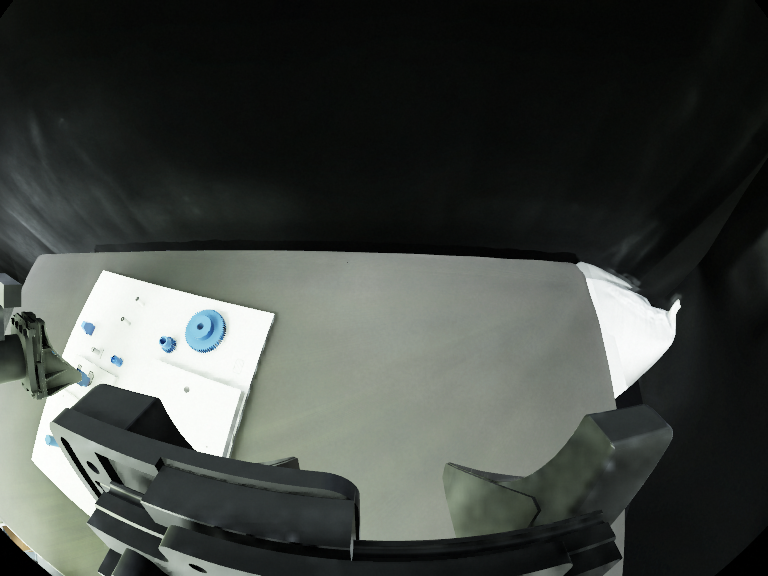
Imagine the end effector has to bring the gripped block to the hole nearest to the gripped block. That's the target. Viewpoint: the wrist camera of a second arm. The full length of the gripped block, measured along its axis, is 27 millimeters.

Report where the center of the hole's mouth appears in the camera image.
(89, 378)
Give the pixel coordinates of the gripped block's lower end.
(87, 382)
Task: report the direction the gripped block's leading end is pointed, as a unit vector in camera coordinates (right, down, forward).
[0.02, 0.59, 0.80]
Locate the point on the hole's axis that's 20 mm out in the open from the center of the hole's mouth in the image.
(81, 374)
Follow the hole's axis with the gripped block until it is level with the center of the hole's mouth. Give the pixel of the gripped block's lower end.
(90, 383)
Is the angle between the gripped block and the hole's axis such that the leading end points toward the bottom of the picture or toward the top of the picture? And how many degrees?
Hard to tell from this view: somewhere between 15 degrees up and 16 degrees down. I'd look again from closer, or from another side.
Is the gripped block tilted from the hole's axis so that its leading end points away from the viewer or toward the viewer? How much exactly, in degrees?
Hard to tell from this view: probably between 20 degrees toward and 11 degrees away. A closer look or another angle would help.
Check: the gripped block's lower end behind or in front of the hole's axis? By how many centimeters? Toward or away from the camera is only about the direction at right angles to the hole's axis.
Unclear from this view: probably between 1.4 cm in front and 0.2 cm in front. I'd look again from closer, or from another side.
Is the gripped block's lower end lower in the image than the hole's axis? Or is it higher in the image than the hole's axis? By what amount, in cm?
Lower, 0.7 cm
